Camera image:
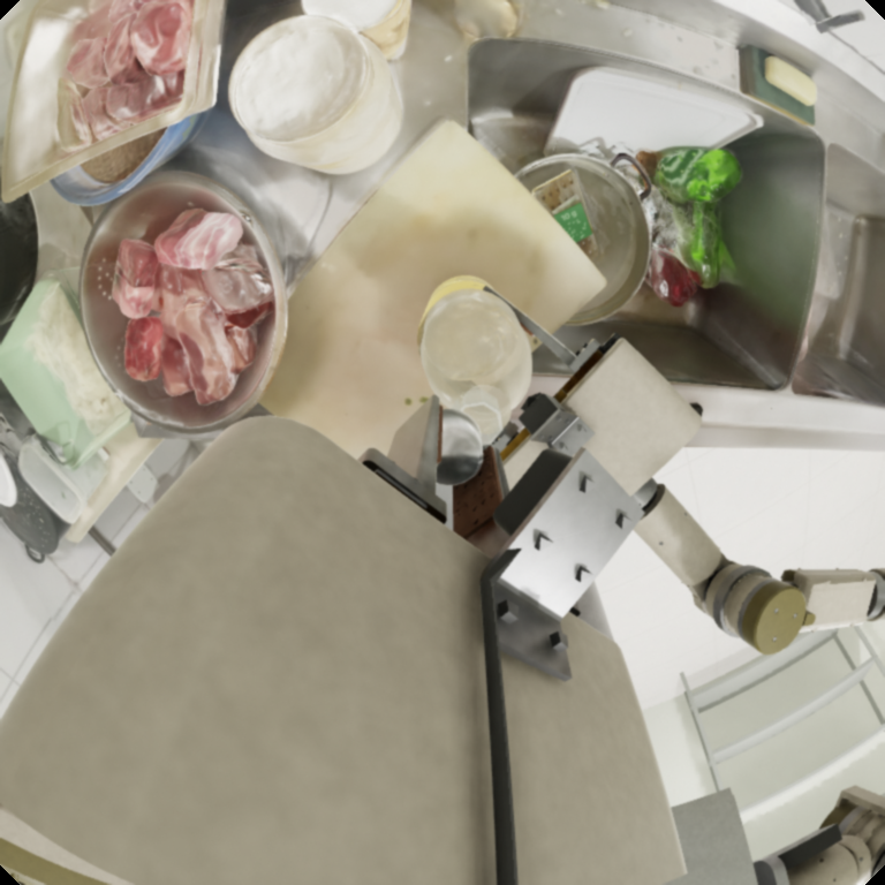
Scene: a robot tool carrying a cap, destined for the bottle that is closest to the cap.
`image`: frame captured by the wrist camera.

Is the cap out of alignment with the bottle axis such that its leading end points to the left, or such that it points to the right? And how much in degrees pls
Right, 1 deg
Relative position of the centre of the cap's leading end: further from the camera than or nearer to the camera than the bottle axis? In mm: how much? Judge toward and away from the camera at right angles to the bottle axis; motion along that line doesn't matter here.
Further, 3 mm
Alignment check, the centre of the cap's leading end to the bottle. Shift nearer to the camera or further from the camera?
Nearer
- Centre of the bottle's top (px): x=477, y=425
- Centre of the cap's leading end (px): x=449, y=437
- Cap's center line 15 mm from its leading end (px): x=448, y=453
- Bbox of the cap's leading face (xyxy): [417, 408, 480, 464]
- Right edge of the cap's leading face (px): x=481, y=435
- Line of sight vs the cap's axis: 29 deg
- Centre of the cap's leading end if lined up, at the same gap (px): x=478, y=429
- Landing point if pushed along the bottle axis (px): x=449, y=433
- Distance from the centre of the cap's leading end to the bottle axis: 14 mm
